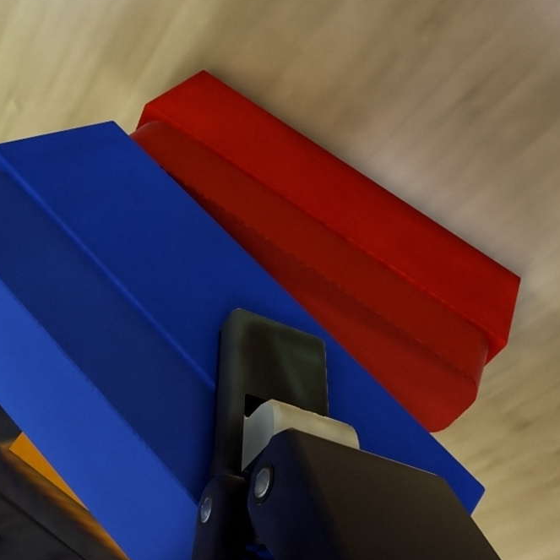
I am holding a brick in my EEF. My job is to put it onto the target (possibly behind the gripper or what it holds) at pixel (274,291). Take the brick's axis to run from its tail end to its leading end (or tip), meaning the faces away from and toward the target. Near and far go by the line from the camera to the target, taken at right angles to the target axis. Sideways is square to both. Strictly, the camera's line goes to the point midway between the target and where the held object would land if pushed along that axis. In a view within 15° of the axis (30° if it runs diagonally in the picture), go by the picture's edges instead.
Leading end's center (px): (254, 328)
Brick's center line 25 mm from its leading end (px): (191, 369)
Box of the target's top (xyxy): [83, 131, 492, 444]
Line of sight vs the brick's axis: 42 deg
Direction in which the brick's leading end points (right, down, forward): [0.57, -0.32, 0.76]
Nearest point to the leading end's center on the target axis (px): (239, 339)
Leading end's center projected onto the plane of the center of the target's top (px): (288, 281)
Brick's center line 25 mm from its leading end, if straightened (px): (210, 389)
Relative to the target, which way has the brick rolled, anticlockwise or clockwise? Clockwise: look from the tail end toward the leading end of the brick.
Clockwise
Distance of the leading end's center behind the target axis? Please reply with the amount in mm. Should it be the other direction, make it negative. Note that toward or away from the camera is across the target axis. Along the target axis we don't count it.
-5.9
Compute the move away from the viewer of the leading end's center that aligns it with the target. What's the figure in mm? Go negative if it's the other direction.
5.9
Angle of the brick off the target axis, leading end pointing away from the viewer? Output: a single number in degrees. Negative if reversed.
2
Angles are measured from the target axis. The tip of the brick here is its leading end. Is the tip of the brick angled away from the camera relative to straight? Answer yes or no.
yes
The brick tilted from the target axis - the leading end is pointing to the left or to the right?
Right
